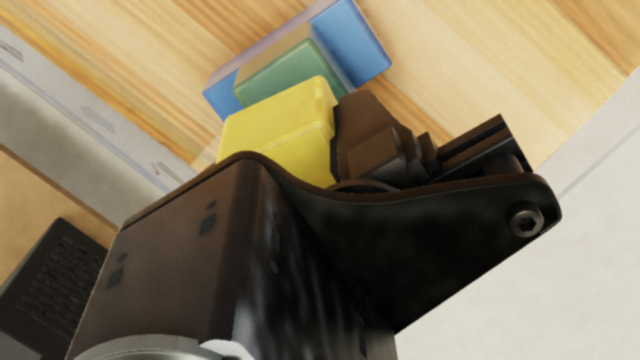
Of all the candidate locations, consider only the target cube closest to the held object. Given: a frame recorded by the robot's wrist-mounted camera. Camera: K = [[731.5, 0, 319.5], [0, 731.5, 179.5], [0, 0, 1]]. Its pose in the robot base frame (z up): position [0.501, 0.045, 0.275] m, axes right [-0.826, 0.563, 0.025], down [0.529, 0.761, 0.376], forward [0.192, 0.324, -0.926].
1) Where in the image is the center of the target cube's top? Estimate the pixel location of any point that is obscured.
(298,104)
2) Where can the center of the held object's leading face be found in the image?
(297,141)
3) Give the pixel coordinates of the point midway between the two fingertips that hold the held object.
(300,168)
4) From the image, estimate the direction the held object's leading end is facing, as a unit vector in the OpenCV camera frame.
[-0.02, -0.50, 0.87]
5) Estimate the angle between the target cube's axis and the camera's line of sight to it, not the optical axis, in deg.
16
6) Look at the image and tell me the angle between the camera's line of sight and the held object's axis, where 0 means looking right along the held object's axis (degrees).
27
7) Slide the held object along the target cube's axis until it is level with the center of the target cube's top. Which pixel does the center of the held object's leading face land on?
(297,112)
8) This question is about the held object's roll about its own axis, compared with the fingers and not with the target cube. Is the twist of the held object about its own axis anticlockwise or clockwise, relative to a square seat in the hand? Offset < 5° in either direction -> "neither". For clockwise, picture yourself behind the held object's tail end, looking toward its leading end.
Clockwise
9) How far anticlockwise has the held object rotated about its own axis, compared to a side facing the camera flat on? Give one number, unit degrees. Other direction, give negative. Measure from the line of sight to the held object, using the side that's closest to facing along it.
28
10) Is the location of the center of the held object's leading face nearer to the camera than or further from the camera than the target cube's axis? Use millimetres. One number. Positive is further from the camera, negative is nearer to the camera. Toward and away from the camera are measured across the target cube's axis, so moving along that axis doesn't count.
2
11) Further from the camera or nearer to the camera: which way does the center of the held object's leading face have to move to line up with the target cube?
Nearer
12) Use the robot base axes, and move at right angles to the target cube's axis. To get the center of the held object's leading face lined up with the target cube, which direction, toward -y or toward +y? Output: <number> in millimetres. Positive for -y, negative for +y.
2
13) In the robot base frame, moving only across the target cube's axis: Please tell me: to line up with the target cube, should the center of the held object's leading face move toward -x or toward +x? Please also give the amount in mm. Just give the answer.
1 mm -x
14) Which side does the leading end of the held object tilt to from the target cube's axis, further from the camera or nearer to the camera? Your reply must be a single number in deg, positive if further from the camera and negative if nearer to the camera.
-8
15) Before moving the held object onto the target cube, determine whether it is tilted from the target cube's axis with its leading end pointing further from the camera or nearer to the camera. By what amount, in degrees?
8° nearer
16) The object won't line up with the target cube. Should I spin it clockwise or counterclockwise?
Spin it 8° counterclockwise.
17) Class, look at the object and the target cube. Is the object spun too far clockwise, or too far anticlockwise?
clockwise
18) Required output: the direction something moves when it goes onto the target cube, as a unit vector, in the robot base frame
[0.00, 0.00, -1.00]
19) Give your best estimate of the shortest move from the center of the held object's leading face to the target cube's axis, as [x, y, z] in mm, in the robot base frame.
[-1.5, -1.8, 0.0]
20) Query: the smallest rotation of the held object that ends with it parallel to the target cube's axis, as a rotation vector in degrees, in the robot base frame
[6, -5, 0]
